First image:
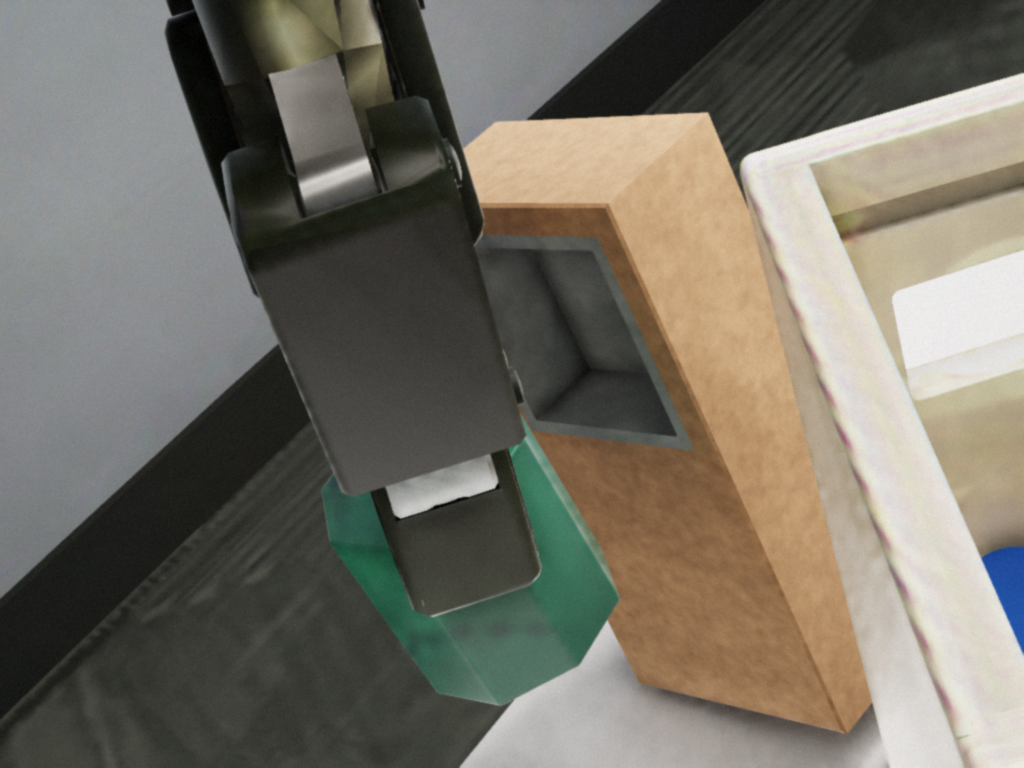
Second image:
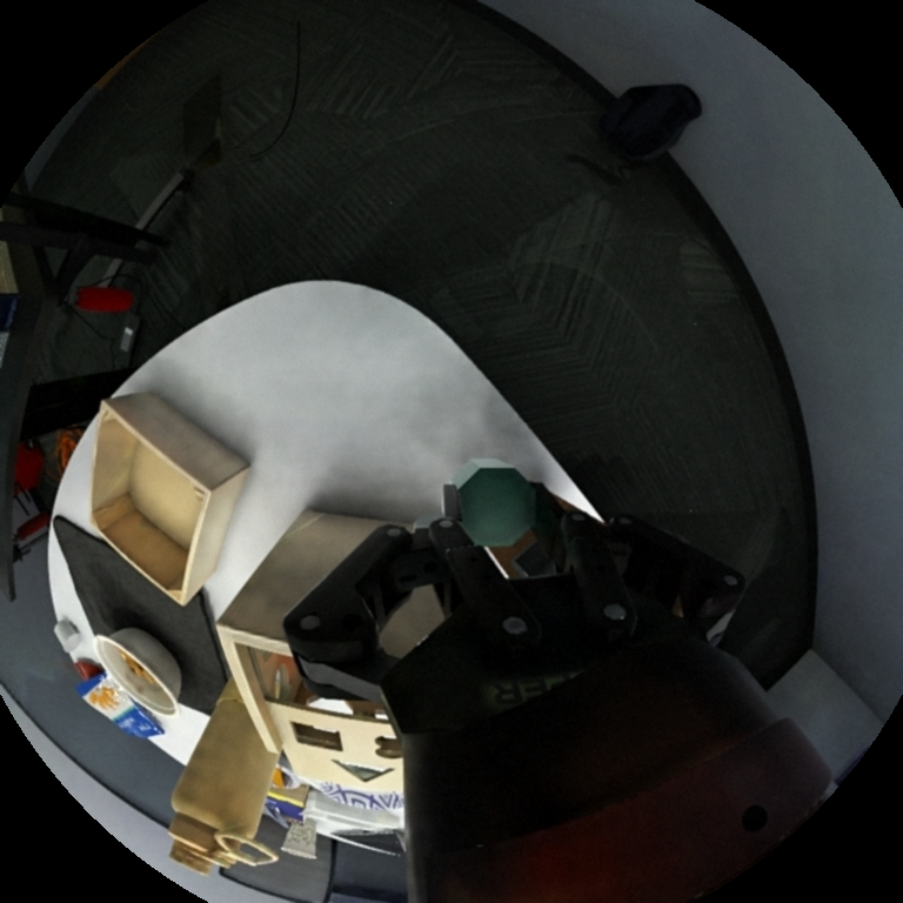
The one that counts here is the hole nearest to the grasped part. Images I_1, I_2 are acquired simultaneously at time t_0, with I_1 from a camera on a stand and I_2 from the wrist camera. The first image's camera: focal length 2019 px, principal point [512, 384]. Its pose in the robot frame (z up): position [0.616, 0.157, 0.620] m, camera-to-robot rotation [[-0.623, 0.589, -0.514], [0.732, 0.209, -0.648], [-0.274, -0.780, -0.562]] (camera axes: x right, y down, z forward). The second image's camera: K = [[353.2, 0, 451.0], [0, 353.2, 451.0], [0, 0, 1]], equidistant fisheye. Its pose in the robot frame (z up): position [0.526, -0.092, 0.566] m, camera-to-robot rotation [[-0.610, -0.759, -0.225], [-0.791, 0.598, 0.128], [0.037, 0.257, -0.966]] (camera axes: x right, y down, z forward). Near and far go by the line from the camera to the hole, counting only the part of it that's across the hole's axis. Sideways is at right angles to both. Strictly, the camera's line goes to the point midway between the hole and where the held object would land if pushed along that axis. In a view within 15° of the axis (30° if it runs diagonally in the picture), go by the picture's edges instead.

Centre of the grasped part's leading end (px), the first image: [523, 467]
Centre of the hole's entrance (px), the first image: [562, 340]
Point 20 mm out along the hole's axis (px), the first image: [494, 404]
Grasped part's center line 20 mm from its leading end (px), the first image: [465, 549]
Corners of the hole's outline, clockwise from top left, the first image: [449, 247], [592, 250], [678, 436], [535, 420]
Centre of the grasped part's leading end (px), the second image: [514, 522]
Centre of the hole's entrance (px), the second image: [555, 553]
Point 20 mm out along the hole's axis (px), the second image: [536, 527]
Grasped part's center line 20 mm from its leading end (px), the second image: [488, 496]
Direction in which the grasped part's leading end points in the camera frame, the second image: [0.69, 0.71, 0.11]
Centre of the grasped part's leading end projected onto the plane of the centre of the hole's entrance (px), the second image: [538, 553]
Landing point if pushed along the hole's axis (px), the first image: [606, 385]

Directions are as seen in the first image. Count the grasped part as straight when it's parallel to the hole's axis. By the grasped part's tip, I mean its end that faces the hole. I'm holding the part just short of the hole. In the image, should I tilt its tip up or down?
Down

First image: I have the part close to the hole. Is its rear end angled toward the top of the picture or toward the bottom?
Bottom

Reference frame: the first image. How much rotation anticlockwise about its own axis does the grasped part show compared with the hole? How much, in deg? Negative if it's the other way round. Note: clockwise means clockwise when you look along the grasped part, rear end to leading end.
-3

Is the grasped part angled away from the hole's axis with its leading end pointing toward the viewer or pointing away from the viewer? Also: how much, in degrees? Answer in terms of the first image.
1 degree away

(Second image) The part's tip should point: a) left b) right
a

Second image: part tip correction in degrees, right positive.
-6
